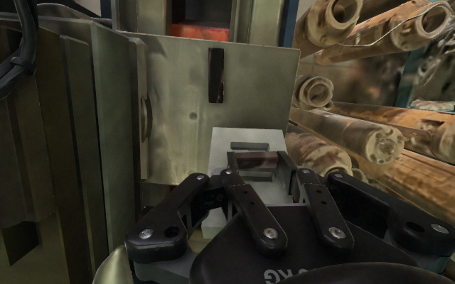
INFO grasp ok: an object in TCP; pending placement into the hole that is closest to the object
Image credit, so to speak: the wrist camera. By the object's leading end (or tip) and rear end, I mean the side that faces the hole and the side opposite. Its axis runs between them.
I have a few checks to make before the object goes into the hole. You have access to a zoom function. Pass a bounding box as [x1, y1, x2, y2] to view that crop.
[200, 100, 300, 200]
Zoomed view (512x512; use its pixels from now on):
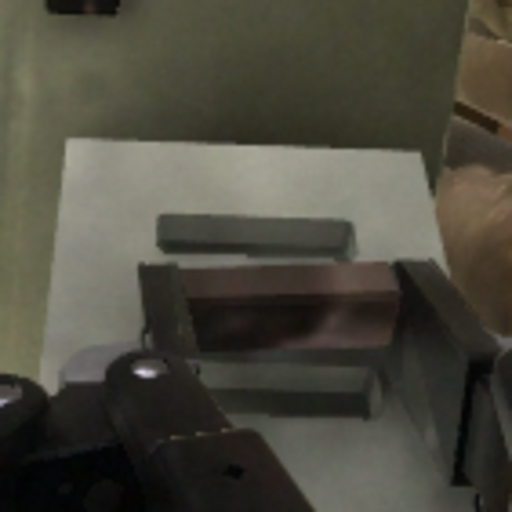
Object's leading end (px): (281, 333)
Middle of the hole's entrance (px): (266, 389)
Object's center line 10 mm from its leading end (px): (287, 296)
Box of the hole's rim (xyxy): [152, 359, 385, 420]
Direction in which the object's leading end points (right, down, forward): [0.00, 0.72, 0.69]
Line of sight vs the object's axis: 40°
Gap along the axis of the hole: 5.9 mm
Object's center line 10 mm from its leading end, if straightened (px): (288, 298)
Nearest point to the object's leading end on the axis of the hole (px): (270, 370)
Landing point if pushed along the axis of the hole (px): (277, 352)
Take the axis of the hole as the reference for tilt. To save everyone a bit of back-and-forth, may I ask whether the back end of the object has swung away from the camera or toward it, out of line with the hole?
Away
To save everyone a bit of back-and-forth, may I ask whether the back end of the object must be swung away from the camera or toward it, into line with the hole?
Toward
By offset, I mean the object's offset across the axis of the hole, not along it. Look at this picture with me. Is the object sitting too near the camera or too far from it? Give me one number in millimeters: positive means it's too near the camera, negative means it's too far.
-8.2 mm
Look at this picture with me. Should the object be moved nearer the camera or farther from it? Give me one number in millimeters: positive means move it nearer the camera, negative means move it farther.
+8.2 mm
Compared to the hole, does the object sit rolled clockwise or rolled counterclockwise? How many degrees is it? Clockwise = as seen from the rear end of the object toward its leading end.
4° counterclockwise
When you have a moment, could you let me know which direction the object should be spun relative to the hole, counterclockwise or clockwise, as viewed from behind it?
Clockwise
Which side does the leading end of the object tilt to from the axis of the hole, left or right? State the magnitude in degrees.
2° right
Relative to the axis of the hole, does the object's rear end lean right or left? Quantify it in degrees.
2° left
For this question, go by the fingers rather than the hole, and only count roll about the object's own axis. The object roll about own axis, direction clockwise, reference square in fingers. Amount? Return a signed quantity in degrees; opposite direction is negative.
-1
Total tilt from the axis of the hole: 4°
